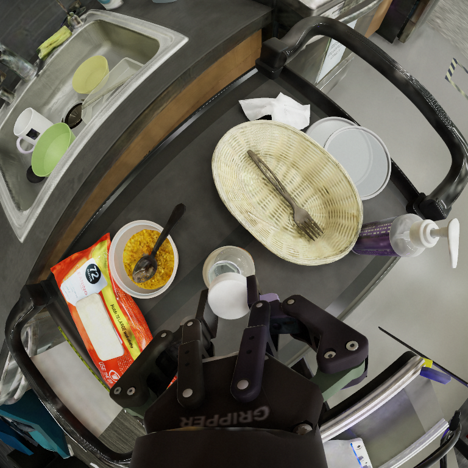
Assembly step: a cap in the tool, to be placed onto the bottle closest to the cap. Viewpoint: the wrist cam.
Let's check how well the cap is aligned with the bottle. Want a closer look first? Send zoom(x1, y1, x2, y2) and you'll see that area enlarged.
zoom(190, 240, 290, 340)
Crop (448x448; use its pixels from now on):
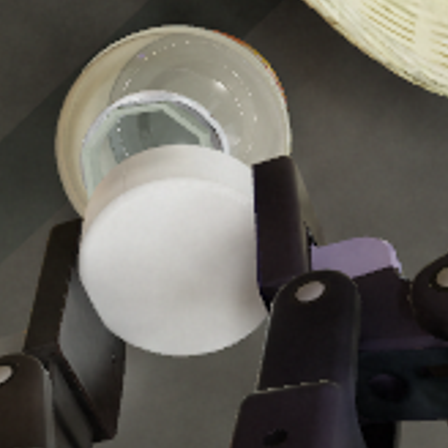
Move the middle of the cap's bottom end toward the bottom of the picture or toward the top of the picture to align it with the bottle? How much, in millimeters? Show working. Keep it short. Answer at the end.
Leading end at [181, 233], bottle at [146, 169]
Gap along the axis ≈ 40.4 mm
Pushed straight on, it lands at [201, 198]
Its miss has a component of 28.5 px toward the bottom of the picture
Scale that way ≈ 4.69 px/mm
Offset = 28.5 / 4.69 = 6.1 mm
Answer: up, 6.1 mm
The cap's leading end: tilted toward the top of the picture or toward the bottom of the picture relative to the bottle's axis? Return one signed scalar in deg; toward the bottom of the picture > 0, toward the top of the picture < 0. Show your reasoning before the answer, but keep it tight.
Leading end at [181, 233]
10 mm back along its center line: [181, 261]
If it were straight, that would be at [175, 244]
The difference has a component of 17.8 px toward the bottom of the picture
At about 5.91 px/mm, that's 17.8 / 5.91 = 3.0 mm
Its tail end leans asin(3.0 / 10) = 17° that way, so its leading end points toward the top of the picture
Answer: -17
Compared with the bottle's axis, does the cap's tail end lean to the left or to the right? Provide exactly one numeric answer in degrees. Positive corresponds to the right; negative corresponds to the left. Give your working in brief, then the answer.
Leading end at [181, 233]
10 mm back along its center line: [181, 261]
If it were straight, that would be at [175, 244]
The difference has a component of 6.0 px to the right
At about 6.07 px/mm, that's 6.0 / 6.07 = 1.0 mm
Its tail end leans asin(1.0 / 10) = 6° that way, so its leading end points to the left
Answer: 6
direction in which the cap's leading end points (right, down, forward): [-0.02, -0.25, 0.97]
